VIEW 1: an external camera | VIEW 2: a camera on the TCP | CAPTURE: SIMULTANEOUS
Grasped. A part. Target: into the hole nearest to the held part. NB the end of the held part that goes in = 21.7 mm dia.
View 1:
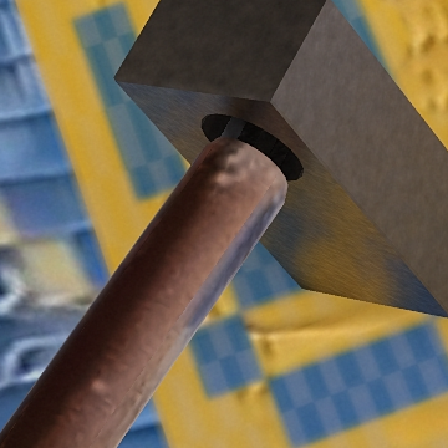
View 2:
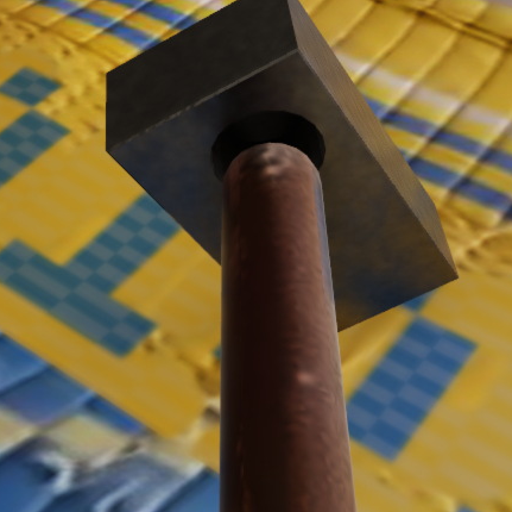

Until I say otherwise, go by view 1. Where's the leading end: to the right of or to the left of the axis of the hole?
Right

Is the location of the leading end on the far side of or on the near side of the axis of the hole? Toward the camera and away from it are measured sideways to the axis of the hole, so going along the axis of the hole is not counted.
Far side

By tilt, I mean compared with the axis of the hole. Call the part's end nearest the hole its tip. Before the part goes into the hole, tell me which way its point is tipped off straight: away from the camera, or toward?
Away

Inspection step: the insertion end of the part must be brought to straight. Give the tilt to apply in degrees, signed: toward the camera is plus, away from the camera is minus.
2°

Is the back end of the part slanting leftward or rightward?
It slants leftward.

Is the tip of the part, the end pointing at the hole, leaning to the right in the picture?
Yes
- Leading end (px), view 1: [250, 166]
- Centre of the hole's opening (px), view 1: [251, 147]
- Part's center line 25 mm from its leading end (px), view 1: [190, 251]
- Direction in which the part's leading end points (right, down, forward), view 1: [0.52, -0.73, 0.44]
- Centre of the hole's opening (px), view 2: [268, 155]
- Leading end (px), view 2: [271, 178]
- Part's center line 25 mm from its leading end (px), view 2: [275, 255]
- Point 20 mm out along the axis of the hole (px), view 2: [278, 219]
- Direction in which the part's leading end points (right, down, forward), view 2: [-0.07, -0.66, 0.75]
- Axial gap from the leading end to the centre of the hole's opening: 0.002 m
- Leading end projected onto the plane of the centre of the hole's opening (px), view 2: [270, 171]
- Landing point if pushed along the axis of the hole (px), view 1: [254, 157]

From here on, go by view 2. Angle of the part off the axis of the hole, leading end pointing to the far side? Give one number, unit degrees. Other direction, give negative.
4
